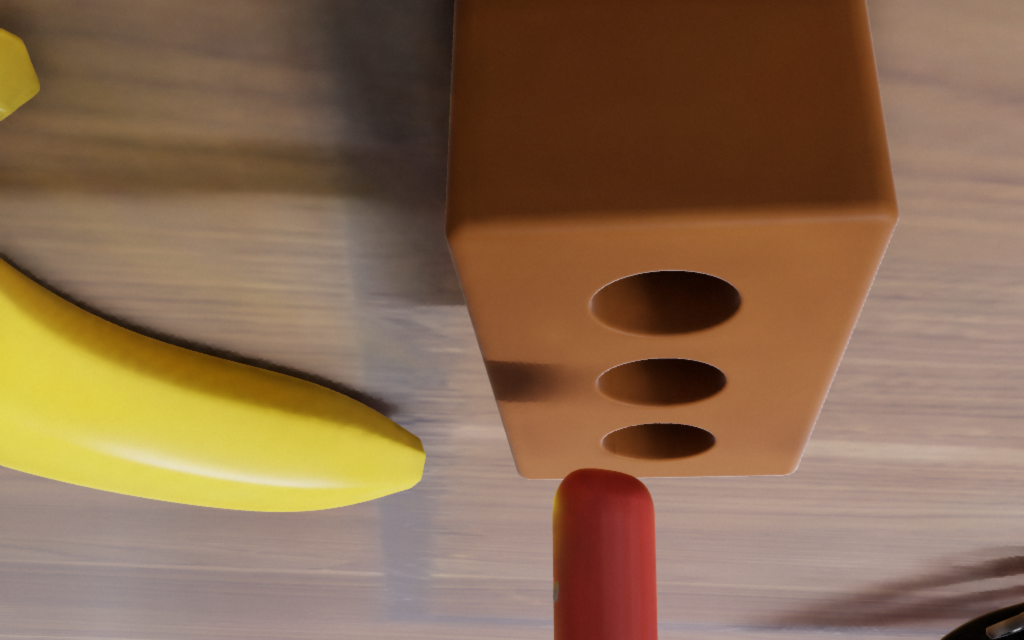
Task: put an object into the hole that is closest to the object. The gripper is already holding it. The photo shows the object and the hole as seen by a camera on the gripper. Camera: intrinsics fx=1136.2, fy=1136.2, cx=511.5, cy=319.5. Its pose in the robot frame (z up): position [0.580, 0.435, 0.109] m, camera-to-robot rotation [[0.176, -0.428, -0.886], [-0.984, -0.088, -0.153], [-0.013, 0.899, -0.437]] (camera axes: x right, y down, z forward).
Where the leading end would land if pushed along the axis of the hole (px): [600, 380]
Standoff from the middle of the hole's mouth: 15.2 mm

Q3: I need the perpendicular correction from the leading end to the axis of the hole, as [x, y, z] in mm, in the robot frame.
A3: [0.5, -9.6, 0.0]
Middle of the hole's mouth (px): [660, 383]

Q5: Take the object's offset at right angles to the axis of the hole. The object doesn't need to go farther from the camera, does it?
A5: Yes, it does.

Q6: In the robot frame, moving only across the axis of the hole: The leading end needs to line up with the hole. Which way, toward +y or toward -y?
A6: -y

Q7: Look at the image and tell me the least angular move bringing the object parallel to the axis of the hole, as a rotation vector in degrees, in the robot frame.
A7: [5, 0, 0]

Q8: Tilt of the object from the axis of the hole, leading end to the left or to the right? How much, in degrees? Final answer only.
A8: Right, 5°

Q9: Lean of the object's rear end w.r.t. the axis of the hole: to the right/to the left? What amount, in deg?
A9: Left, 5°
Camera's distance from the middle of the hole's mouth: 18.0 cm
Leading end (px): [602, 473]

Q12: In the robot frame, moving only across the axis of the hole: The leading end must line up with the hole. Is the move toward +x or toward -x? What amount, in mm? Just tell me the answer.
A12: +x, 0.5 mm
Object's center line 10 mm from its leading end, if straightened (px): [604, 539]
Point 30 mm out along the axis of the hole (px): [669, 574]
